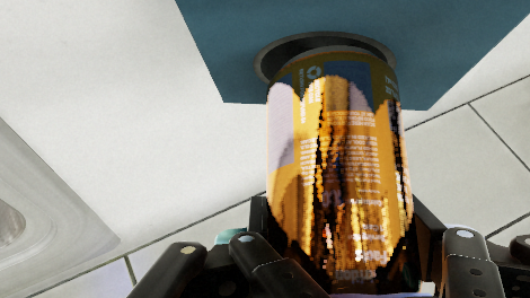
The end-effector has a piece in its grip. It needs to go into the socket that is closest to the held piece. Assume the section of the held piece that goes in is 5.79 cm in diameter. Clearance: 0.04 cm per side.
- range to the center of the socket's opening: 18.6 cm
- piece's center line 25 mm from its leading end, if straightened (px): (326, 130)
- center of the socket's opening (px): (322, 69)
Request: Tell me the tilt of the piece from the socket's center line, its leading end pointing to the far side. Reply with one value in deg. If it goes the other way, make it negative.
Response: 8
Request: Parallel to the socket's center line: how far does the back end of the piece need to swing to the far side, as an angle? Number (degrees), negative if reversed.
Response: 8
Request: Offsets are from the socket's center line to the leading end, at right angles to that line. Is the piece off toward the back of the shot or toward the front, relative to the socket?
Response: Toward the front
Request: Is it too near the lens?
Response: Yes
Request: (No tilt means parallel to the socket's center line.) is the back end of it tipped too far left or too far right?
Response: right
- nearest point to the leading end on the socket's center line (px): (321, 81)
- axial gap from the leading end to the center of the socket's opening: 0.006 m
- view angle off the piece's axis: 58°
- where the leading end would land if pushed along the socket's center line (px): (329, 65)
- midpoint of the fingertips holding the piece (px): (328, 210)
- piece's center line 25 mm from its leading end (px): (332, 127)
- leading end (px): (328, 78)
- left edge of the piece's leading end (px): (275, 82)
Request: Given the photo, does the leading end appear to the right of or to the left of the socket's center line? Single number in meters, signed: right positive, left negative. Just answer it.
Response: 0.003
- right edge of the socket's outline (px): (386, 69)
